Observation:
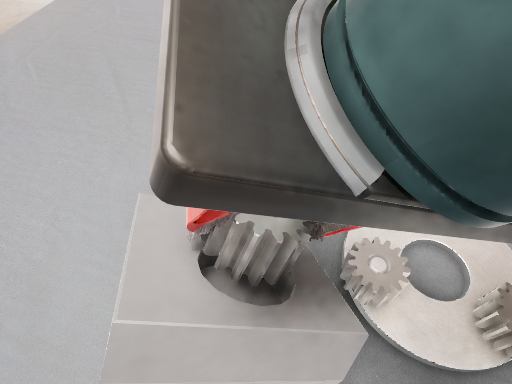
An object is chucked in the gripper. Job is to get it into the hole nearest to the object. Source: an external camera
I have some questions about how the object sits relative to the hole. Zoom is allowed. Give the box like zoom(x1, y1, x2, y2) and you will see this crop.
zoom(160, 150, 350, 340)
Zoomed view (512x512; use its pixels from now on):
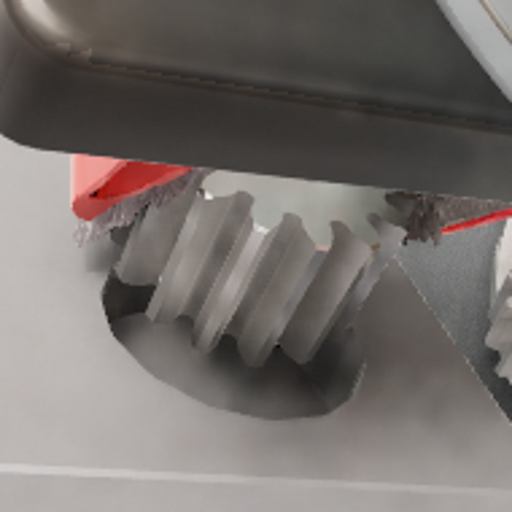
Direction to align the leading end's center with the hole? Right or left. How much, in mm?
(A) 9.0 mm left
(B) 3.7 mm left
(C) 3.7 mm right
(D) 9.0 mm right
C
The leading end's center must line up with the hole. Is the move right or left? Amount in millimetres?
3.7 mm right
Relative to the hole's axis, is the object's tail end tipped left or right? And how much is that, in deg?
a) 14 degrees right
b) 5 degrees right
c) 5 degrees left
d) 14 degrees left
b
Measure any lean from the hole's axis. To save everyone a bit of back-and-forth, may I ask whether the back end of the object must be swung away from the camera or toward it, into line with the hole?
Away
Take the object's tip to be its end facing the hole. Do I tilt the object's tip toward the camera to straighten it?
Yes.
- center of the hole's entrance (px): (236, 320)
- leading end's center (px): (233, 262)
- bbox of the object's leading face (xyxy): [109, 176, 351, 369]
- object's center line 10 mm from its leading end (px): (255, 219)
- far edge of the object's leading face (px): (262, 193)
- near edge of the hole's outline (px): (206, 405)
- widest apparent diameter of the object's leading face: 255 px
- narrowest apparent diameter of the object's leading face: 170 px
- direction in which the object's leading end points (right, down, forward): [-0.36, 0.78, 0.52]
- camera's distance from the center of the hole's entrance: 14.6 cm
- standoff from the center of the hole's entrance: 9.3 mm
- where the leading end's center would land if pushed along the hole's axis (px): (217, 308)
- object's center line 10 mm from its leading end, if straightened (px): (252, 211)
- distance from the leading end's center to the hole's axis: 4.0 mm
